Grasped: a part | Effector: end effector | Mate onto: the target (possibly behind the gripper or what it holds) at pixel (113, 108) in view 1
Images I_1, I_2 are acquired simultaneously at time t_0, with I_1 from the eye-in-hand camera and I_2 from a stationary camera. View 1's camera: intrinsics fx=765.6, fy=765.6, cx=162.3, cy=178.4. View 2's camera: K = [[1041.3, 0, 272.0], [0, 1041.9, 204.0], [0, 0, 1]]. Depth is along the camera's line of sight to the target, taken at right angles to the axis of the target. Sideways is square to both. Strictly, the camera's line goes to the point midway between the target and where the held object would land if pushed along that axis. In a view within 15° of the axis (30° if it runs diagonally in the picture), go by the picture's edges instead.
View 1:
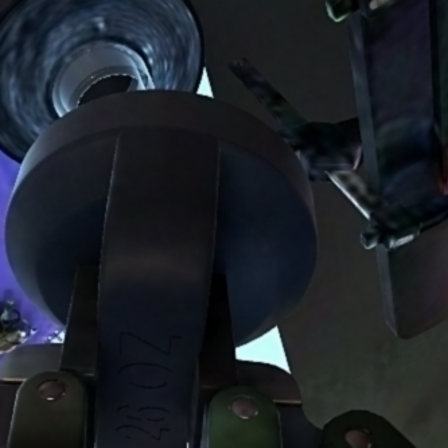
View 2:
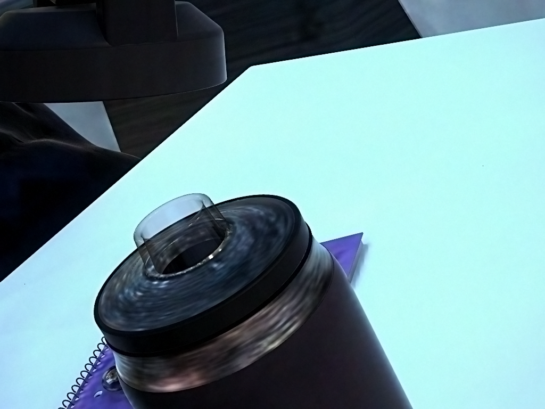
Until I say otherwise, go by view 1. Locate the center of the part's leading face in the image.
(163, 215)
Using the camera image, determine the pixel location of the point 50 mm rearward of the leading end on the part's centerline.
(146, 376)
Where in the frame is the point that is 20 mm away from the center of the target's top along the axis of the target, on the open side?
(136, 146)
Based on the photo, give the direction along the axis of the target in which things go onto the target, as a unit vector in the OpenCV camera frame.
[-0.37, -0.60, 0.71]
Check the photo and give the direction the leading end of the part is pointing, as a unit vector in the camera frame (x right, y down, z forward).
[0.07, -0.62, 0.78]
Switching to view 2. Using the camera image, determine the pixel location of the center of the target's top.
(170, 216)
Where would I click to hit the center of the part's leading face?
(105, 86)
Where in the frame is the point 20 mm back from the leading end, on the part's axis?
(99, 20)
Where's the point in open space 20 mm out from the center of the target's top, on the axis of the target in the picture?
(141, 165)
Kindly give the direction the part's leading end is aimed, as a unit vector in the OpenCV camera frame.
[0.05, 0.97, 0.23]
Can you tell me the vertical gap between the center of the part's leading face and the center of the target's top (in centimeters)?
4.75 cm
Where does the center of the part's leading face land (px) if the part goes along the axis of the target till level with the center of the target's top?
(175, 210)
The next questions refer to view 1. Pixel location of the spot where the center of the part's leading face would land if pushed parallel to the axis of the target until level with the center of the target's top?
(104, 114)
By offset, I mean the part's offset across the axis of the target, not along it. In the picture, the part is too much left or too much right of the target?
Too much left
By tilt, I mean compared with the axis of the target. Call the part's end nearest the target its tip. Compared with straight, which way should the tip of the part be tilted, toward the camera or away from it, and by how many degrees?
Toward the camera, 12°
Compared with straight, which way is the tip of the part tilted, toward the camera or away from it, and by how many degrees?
Away from the camera, 12°
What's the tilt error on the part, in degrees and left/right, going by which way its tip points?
23° right
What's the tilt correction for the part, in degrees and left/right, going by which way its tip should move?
23° left
